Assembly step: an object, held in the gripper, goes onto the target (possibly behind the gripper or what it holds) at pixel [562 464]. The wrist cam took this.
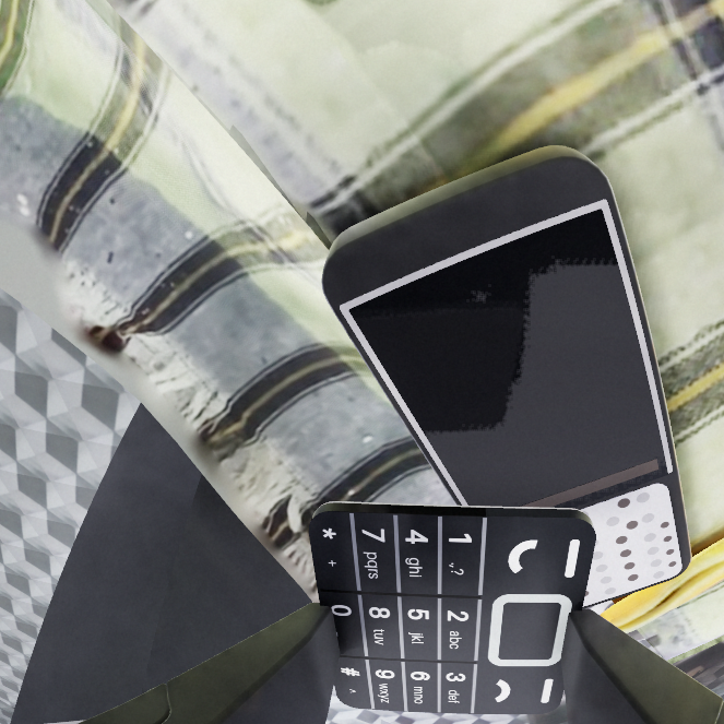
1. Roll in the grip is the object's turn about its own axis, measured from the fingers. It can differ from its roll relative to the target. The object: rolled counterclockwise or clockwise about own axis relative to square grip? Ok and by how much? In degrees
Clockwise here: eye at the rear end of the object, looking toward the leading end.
Clockwise, 1°
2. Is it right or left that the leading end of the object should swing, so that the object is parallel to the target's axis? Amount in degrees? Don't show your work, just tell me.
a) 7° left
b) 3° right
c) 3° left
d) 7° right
c
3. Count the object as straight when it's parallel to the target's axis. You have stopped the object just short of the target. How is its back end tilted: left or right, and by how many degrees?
Left, 3°
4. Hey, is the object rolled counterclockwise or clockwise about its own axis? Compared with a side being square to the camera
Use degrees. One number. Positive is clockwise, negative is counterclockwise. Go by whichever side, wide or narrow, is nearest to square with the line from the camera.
-1
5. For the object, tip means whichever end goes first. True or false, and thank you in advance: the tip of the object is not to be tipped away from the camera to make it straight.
True
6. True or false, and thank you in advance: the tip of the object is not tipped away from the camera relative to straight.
False
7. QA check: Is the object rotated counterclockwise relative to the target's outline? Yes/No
No
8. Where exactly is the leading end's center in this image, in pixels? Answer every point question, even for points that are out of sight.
(450, 619)
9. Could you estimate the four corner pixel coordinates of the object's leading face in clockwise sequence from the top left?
(309, 499), (596, 507), (556, 703), (340, 696)
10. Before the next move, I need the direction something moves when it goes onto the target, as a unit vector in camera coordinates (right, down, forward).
[-0.07, -0.67, 0.74]
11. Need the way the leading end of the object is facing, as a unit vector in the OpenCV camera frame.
[0.02, -0.47, 0.88]
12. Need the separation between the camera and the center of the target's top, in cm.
12.1 cm
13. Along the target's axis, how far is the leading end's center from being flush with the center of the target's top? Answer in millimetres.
34.1 mm
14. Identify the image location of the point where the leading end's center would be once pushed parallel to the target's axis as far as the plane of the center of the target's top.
(438, 476)
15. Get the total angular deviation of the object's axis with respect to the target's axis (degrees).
15°
